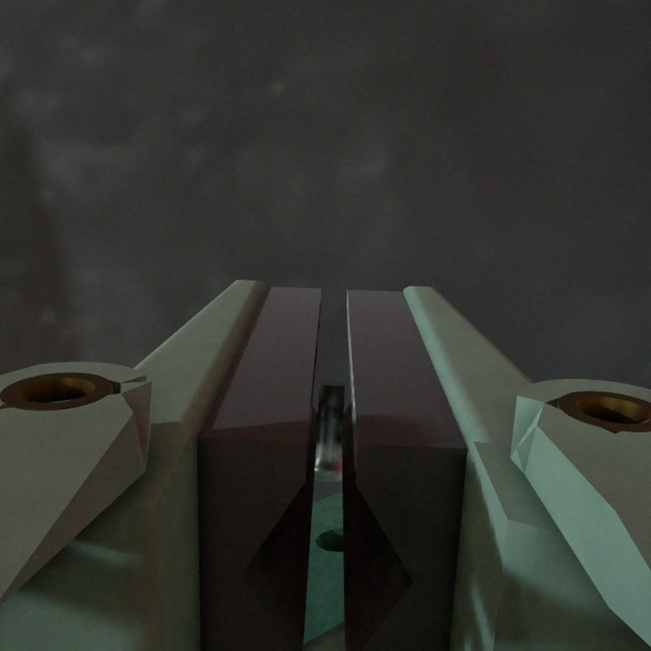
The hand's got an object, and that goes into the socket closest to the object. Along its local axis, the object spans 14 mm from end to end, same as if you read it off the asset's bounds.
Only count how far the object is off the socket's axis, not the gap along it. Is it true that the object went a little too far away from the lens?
No
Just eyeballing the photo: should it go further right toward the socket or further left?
It should go further right.
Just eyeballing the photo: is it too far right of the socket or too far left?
It's too far left.
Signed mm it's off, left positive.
1.7 mm
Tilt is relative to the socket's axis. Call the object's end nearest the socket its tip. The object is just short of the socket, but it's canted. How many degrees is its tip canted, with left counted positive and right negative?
+7°
